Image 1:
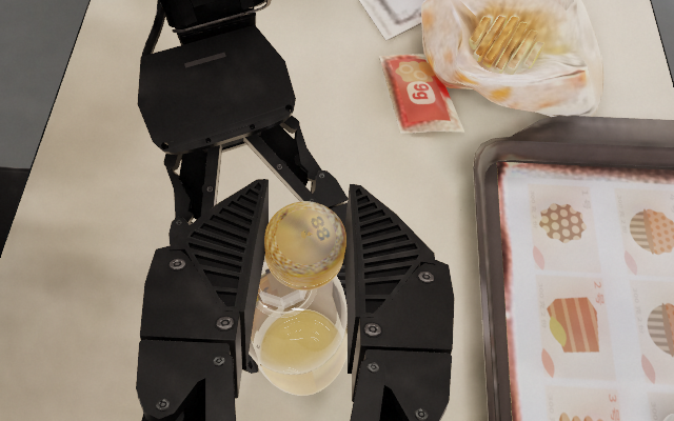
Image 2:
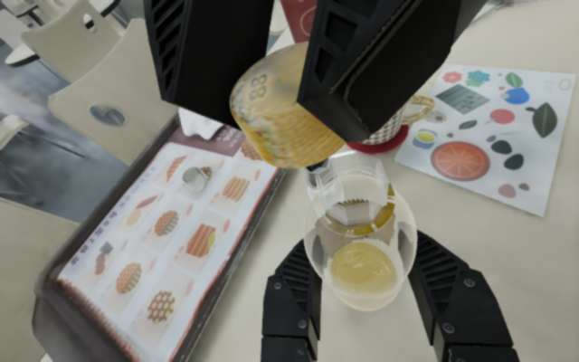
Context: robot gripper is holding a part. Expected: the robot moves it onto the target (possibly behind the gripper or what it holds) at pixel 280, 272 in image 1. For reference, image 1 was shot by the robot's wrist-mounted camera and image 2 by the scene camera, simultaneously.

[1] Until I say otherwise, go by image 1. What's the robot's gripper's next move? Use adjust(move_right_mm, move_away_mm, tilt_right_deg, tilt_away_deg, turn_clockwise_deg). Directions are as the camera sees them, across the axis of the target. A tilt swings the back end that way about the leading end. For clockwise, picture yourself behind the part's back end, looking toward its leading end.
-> adjust(-11.5, 3.3, -5, 1, 0)

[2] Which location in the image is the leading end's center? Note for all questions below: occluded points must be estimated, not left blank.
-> (304, 252)

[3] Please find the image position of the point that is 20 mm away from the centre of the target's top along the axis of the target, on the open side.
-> (275, 255)

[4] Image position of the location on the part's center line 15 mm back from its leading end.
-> (305, 238)

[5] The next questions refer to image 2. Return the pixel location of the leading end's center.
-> (303, 126)

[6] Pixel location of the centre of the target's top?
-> (349, 177)

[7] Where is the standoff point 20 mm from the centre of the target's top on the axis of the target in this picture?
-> (344, 140)

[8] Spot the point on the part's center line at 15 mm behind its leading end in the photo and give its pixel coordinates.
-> (284, 82)

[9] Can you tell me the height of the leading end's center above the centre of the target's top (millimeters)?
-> 23.7 mm

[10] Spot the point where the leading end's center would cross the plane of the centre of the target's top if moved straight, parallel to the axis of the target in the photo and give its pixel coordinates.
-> (317, 171)

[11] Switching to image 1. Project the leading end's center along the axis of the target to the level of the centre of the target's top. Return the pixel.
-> (308, 273)
